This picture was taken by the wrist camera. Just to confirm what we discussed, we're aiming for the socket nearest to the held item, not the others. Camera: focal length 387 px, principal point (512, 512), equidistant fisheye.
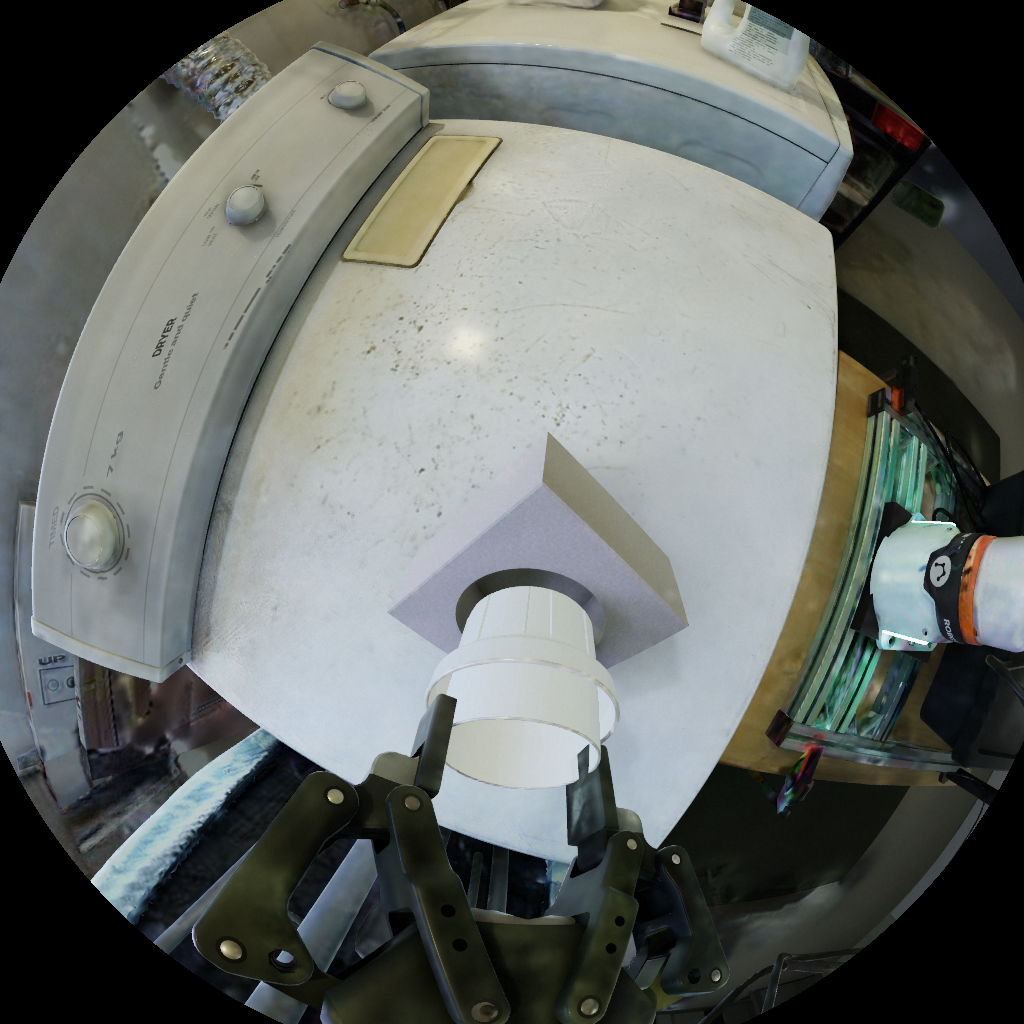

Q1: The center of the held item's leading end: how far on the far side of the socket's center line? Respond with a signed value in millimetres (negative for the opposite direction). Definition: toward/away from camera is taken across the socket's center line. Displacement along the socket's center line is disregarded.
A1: -3.5
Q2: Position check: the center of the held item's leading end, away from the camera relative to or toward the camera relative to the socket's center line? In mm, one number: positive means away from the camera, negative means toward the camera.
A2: -3.5
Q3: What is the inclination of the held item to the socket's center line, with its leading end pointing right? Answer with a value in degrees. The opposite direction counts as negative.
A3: -1
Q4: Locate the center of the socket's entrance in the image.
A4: (529, 625)
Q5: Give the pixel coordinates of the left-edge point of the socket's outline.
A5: (455, 616)
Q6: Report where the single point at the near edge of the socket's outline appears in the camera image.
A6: (536, 568)
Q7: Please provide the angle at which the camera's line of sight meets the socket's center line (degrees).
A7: 49°
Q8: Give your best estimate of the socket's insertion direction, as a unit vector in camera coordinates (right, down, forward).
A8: [0.12, -0.52, 0.84]
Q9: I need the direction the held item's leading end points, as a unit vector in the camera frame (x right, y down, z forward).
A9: [0.10, -0.46, 0.88]
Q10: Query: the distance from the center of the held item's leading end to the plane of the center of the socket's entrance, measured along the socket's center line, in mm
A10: 7.8 mm
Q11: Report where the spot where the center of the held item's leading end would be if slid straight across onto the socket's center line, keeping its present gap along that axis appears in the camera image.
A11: (528, 638)
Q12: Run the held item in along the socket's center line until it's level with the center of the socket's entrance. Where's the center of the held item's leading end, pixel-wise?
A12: (530, 621)
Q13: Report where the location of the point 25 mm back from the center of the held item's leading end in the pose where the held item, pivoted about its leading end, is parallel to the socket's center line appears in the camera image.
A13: (523, 677)
